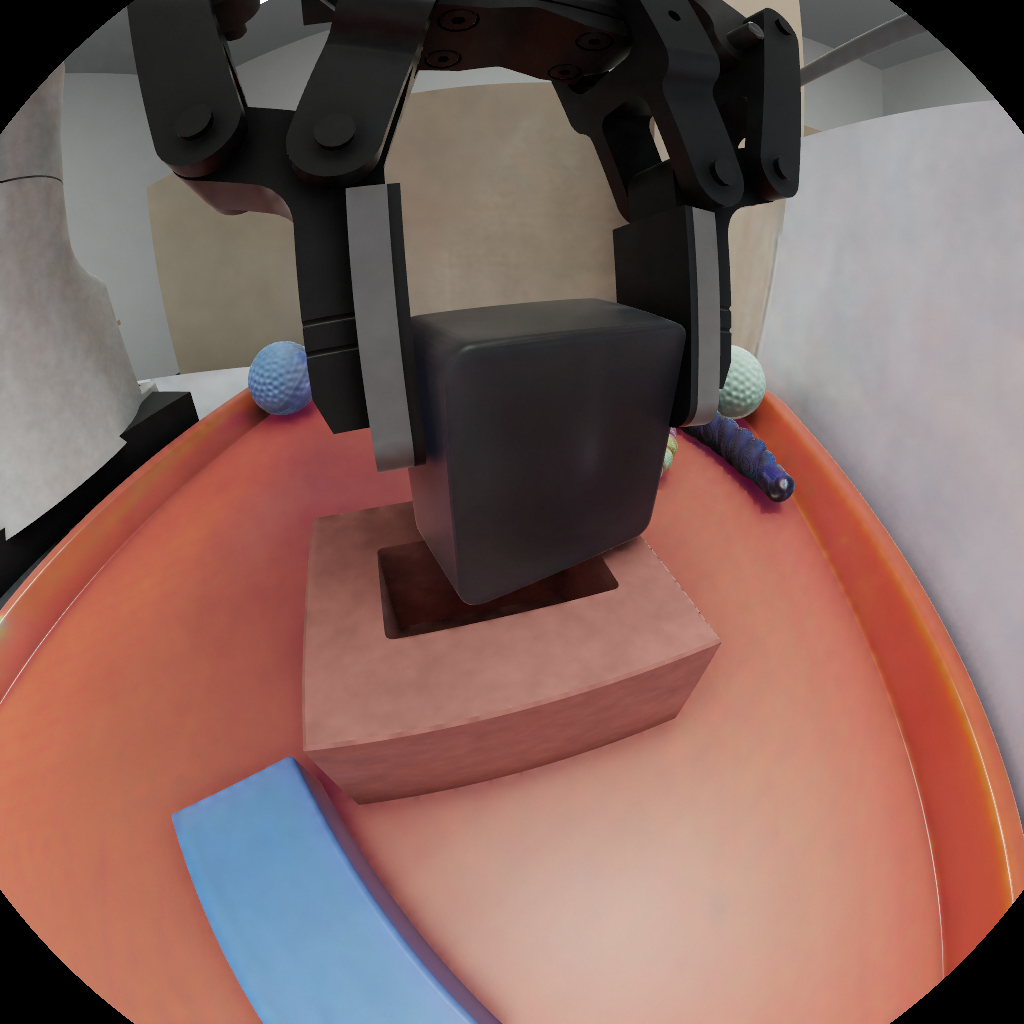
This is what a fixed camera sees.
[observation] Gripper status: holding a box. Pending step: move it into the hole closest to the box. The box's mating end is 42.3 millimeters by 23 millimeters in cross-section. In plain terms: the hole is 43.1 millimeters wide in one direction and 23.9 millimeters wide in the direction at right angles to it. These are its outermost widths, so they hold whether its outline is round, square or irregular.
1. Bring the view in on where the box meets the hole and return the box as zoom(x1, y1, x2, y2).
zoom(330, 190, 920, 780)
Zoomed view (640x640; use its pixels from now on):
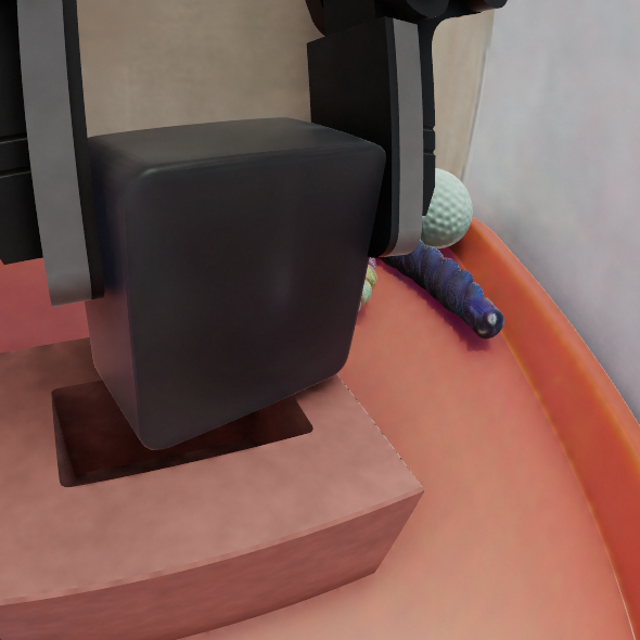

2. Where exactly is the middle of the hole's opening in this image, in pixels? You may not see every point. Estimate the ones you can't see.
[176, 411]

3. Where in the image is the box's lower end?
[223, 374]

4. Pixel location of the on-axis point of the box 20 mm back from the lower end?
[229, 278]

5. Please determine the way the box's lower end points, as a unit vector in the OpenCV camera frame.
[-0.02, 0.79, 0.61]

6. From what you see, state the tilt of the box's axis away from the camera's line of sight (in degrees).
49

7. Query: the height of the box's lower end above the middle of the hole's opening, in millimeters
2.5

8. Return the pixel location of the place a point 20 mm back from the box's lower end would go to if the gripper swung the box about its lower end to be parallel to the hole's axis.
[227, 278]

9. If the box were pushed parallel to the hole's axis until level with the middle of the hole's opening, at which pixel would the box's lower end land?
[222, 385]

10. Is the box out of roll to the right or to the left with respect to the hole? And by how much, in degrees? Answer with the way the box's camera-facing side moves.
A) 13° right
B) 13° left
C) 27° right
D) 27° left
A

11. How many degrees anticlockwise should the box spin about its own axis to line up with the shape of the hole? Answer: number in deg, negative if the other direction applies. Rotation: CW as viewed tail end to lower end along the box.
-13

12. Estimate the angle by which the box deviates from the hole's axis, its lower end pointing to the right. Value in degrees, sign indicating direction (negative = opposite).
-1

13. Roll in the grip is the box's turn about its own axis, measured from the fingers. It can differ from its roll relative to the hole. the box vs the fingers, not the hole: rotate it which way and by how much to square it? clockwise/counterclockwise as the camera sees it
clockwise, 11°

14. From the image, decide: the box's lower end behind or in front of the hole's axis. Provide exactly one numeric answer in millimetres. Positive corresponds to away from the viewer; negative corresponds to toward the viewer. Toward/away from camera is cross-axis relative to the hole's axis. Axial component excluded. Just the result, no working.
7.1

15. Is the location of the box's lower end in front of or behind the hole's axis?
Behind

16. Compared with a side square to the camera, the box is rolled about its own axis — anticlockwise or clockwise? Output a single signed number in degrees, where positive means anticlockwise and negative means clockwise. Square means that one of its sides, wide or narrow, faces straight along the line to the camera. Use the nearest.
35

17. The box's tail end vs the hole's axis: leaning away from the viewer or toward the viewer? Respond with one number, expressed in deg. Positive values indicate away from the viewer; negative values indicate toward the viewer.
0
